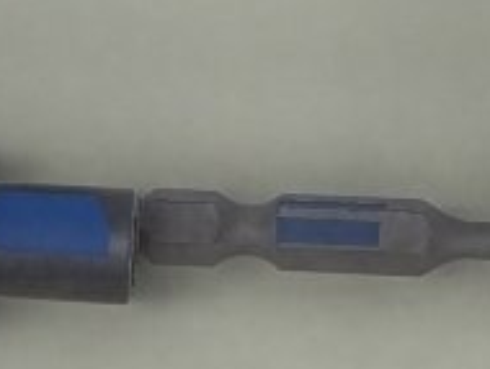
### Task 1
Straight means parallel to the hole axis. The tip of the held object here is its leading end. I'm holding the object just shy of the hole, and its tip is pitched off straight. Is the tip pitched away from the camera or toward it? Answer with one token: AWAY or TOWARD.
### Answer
AWAY
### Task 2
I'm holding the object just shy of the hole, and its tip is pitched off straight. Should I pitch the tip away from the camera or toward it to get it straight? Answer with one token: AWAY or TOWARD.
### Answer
TOWARD
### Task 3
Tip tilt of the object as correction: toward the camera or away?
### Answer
As correction, the tip should be tilted 4° toward the camera.
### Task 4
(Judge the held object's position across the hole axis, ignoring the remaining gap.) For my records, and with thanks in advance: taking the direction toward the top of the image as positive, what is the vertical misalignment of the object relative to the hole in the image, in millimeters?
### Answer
+1.9 mm
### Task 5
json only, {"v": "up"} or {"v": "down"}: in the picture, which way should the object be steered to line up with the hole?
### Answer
{"v": "down"}
